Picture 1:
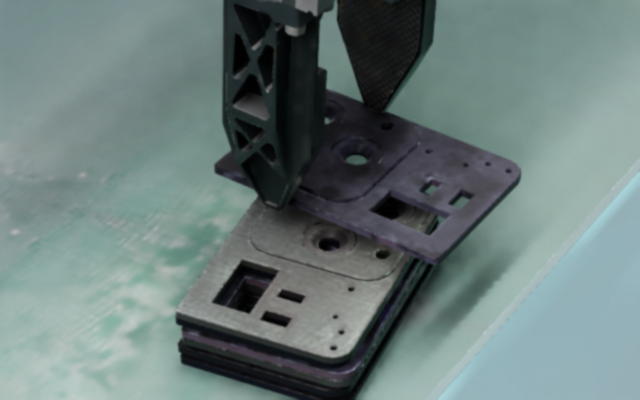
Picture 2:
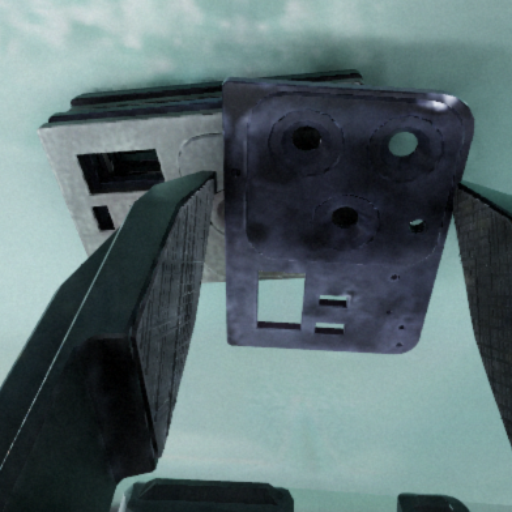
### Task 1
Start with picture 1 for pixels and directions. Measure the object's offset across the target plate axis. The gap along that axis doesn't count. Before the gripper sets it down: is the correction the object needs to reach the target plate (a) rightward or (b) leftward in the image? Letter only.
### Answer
b
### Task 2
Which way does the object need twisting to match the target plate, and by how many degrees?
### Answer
Counterclockwise, 10°
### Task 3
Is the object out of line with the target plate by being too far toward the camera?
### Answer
No
